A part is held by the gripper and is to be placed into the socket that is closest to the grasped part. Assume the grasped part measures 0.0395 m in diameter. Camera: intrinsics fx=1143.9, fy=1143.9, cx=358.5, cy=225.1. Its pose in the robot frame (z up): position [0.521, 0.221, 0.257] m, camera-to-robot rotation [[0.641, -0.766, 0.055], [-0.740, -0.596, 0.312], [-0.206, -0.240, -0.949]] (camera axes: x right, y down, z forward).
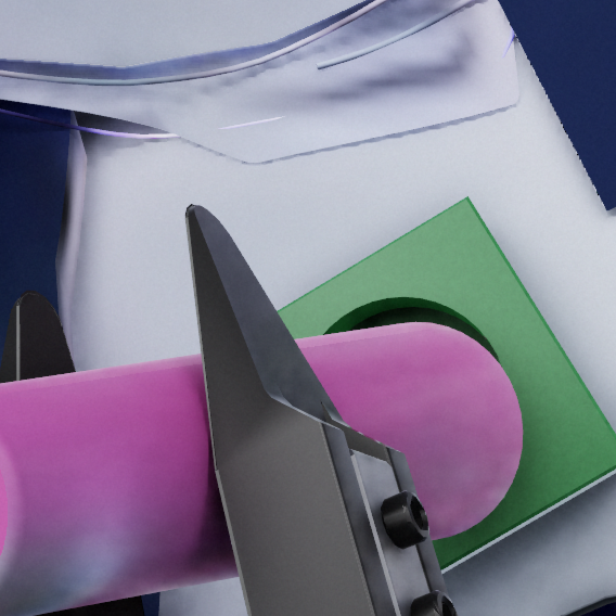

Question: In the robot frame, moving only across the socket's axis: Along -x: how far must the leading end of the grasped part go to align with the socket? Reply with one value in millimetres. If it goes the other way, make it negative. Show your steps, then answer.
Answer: Move right ≈ -6.7 mm, along [0.65, -0.76, 0.00]
Move toward the bottom of the picture ≈ -7.0 mm, along [-0.76, -0.65, 0.00]
x: -6.7 × 0.65 + -7.0 × -0.76 = 1.0 mm
=> -1.0
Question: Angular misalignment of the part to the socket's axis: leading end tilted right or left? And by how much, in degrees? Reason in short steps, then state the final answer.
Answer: Leading end at x=417, y=429
50 mm back along its center line: x=308, y=449
If it were straight, that would be at x=361, y=404
The difference has a component of 54.9 px left
At about 6.82 px/mm, that's 54.9 / 6.82 = 8.0 mm
Its rear end leans asin(8.0 / 50) = 9° that way, so its leading end points right
=> 9 deg right
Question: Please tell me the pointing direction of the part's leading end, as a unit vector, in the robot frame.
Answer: [0.20, -0.04, -0.98]
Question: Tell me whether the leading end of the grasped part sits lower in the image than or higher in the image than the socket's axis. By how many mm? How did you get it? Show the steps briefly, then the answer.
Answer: Leading end at x=417, y=429, socket at x=400, y=403
Gap along the axis ≈ 20.9 mm
Pushed straight in, it lands at x=433, y=437
Its miss has a component of 34.8 px toward the bottom of the picture
Scale that way ≈ 4.99 px/mm
Offset = 34.8 / 4.99 = 7.0 mm
=> 7.0 mm lower
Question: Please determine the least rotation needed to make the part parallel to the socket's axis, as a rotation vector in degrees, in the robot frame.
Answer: [2, 11, 0]
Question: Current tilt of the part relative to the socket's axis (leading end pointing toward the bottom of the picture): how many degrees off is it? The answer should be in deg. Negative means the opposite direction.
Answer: -7
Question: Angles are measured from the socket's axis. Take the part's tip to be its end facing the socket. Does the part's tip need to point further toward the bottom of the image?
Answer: Yes
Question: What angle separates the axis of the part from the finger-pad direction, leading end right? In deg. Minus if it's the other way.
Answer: 0
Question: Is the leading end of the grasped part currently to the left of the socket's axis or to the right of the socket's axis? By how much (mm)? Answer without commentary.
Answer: 6.7 mm right
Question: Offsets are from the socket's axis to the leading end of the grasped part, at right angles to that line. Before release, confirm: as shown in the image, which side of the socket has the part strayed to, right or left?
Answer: Right
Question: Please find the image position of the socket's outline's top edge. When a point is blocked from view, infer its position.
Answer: x=399, y=296
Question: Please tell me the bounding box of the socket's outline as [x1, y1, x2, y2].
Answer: [297, 297, 508, 513]
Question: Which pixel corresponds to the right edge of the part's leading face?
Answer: x=523, y=429
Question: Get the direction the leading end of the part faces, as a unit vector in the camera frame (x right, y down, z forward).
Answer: [0.36, 0.11, 0.93]
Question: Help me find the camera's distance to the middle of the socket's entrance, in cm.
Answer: 23.6 cm
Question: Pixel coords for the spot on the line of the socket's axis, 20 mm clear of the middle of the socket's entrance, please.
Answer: x=382, y=393
